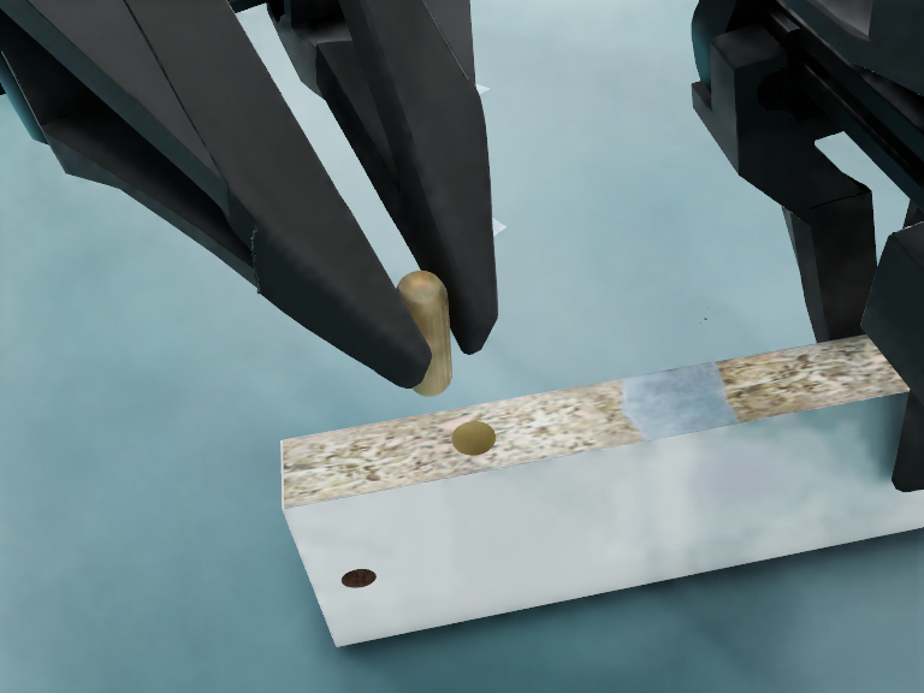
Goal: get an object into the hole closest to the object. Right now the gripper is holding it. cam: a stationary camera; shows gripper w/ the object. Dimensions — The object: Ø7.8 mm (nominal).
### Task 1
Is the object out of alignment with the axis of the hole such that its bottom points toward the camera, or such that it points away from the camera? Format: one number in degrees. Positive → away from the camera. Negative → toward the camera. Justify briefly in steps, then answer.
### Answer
Bottom at (430, 382)
20 mm back along its center line: (422, 307)
If it were straight, that would be at (419, 291)
The difference has a component of 15.0 px toward the camera
At about 4.44 px/mm, that's 15.0 / 4.44 = 3.4 mm
Its upper end leans asin(3.4 / 20) = 10° that way, so its bottom points away from the camera
Answer: 10
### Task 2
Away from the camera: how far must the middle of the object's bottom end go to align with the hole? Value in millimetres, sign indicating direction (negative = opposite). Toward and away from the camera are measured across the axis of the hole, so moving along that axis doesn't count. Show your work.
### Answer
Bottom at (430, 382), hole at (473, 438)
Gap along the axis ≈ 16.1 mm
Pushed straight in, it lands at (437, 443)
Its miss has a component of 1.4 px toward the camera
Scale that way ≈ 4.33 px/mm
Offset = 1.4 / 4.33 = 0.3 mm
Answer: 0.3
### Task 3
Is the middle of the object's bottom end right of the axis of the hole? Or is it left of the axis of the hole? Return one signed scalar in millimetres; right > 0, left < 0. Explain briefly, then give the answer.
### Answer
Bottom at (430, 382), hole at (473, 438)
Gap along the axis ≈ 16.1 mm
Pushed straight in, it lands at (437, 443)
Its miss has a component of 36.9 px left
Scale that way ≈ 5.52 px/mm
Offset = 36.9 / 5.52 = 6.7 mm
Answer: -6.7
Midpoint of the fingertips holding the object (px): (436, 317)
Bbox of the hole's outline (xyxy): [451, 421, 495, 455]
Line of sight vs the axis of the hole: 39°
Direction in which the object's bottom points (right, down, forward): [0.03, 0.59, 0.81]
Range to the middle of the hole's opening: 14.4 cm
